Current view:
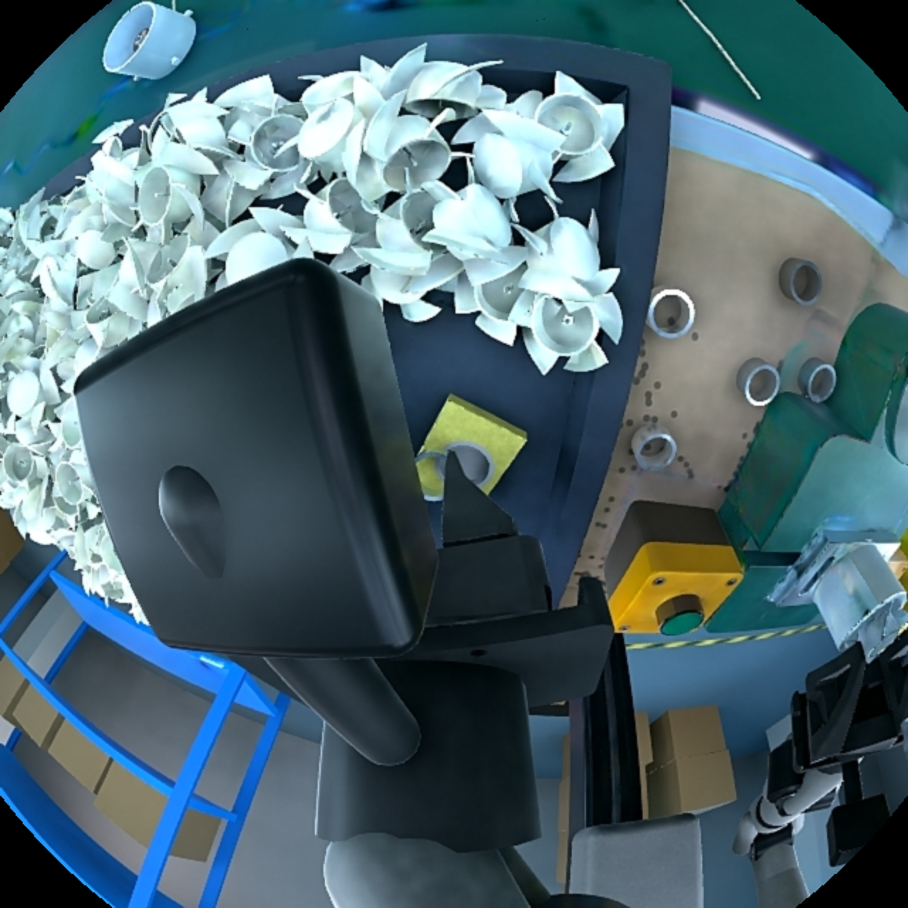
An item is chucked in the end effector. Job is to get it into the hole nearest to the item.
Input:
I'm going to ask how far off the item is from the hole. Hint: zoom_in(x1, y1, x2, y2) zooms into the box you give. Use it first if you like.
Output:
zoom_in(330, 370, 510, 550)
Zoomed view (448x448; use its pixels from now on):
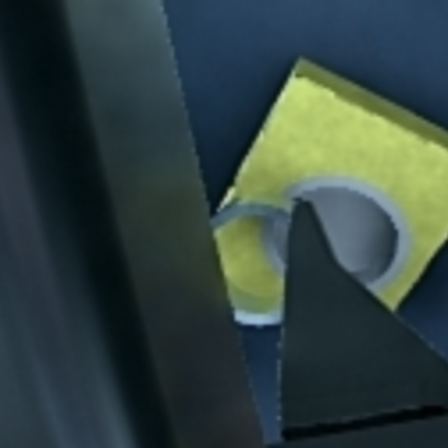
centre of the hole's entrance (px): [335, 240]
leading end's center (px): [264, 250]
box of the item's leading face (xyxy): [205, 191, 324, 307]
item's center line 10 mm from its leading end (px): [256, 263]
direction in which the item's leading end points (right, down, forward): [0.11, -0.20, 0.97]
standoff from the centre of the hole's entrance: 8.5 mm
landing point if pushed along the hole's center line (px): [272, 226]

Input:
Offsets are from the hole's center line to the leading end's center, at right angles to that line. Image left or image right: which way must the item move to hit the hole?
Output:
Image right

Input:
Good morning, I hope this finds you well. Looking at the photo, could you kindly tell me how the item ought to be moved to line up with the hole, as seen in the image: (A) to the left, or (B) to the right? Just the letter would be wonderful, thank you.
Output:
B

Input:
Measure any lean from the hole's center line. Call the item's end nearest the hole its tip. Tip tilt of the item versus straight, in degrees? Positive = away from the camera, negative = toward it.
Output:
+20°

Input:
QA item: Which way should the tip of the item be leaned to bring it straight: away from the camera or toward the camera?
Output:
The tip should be leaned 20° toward the camera.
